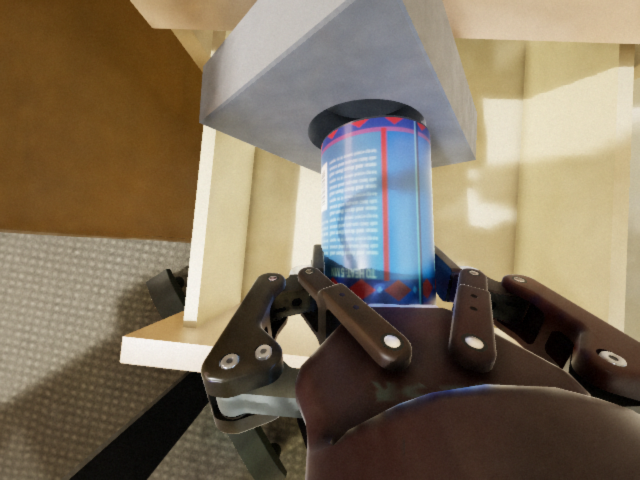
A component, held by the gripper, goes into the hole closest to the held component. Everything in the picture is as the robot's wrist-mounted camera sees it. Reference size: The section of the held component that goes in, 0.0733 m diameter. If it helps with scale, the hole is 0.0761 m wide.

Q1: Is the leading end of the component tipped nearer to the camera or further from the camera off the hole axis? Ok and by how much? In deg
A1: further, 1.5°
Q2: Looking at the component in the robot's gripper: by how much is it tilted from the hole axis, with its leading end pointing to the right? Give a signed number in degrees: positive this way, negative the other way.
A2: -3.3
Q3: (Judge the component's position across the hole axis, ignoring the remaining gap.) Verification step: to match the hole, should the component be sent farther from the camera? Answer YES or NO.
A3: NO
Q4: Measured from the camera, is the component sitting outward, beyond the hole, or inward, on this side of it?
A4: Outward
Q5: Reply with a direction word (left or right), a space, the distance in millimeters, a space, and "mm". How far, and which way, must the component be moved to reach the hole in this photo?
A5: left 6.3 mm
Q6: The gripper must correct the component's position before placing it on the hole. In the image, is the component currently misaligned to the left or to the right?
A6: To the right
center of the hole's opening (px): (364, 136)
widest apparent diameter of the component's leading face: 109 px
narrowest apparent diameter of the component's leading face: 50 px
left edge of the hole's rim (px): (309, 138)
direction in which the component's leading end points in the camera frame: [0.00, -1.00, 0.07]
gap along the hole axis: 2.6 mm
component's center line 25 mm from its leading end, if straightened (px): (371, 180)
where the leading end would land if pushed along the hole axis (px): (372, 142)
